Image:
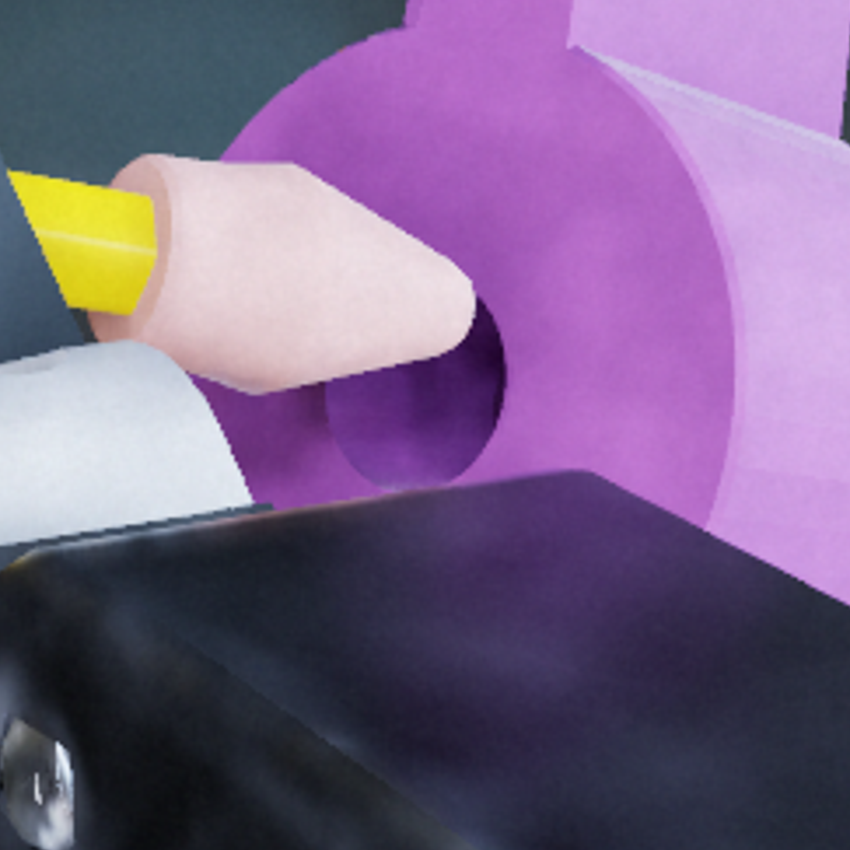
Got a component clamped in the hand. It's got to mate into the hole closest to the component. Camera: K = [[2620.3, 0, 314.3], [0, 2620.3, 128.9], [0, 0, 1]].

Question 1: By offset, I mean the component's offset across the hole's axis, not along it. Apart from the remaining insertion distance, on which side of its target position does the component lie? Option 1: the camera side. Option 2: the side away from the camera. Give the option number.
1

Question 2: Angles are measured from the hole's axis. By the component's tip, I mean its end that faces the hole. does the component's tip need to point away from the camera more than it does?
yes

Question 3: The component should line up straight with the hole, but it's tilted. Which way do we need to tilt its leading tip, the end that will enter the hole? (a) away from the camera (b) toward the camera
a

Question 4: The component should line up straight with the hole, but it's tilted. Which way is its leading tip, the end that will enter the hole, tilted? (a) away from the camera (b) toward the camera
b

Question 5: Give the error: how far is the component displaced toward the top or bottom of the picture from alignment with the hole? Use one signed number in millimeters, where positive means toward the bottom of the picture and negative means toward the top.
-4.9 mm

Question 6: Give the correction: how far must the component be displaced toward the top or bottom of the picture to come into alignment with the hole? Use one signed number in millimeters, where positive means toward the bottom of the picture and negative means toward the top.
+4.9 mm

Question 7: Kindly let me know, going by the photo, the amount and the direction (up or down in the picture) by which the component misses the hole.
Up, 4.9 mm
